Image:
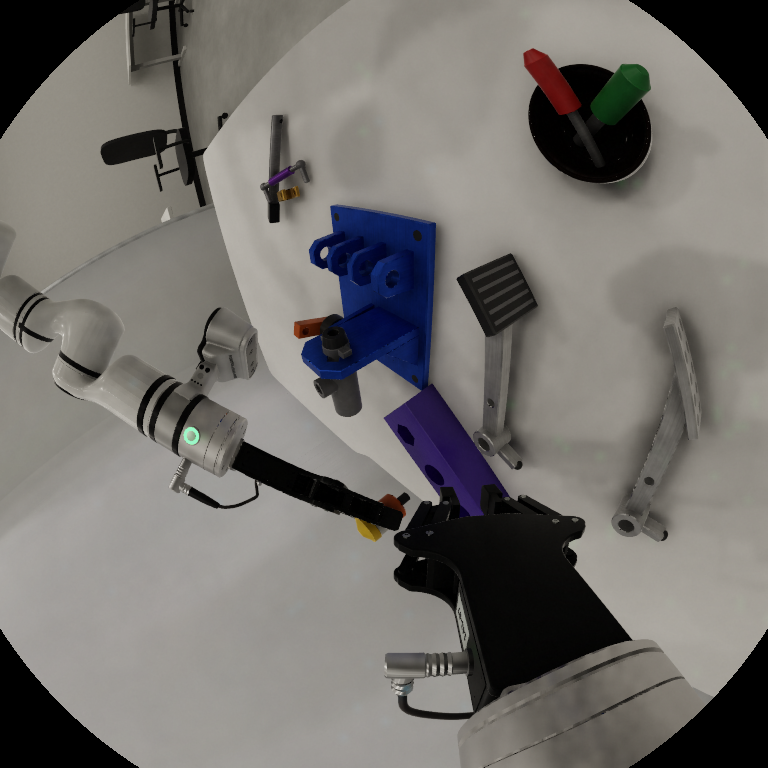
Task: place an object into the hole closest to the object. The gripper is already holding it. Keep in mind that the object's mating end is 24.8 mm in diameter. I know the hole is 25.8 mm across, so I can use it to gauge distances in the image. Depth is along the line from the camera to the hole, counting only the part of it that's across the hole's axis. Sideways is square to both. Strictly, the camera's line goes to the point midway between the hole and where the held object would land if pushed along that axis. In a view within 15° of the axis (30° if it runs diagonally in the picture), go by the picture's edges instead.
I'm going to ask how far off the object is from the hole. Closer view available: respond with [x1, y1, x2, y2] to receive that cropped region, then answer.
[330, 450, 450, 570]
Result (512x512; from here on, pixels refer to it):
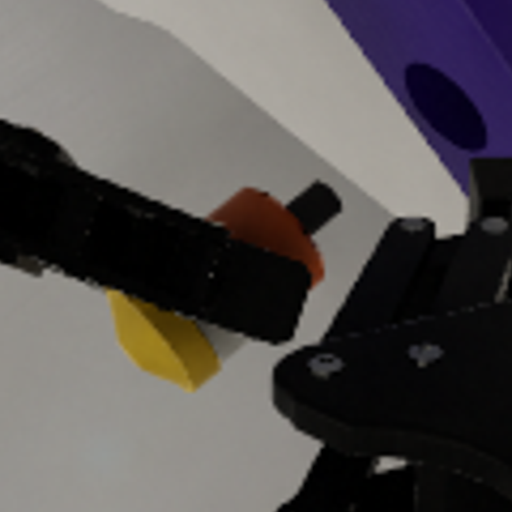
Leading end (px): [329, 194]
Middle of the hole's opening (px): [445, 107]
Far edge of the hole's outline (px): [427, 122]
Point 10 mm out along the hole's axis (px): [414, 134]
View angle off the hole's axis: 65 degrees
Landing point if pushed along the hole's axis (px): [429, 108]
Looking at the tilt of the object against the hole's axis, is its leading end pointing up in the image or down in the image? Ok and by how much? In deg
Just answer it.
0 degrees
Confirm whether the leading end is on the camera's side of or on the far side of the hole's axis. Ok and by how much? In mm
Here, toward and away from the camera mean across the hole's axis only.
Hard to tell from this view: somewhere between 0.0 mm and 10.0 mm to the far side. A closer look or another angle would help.
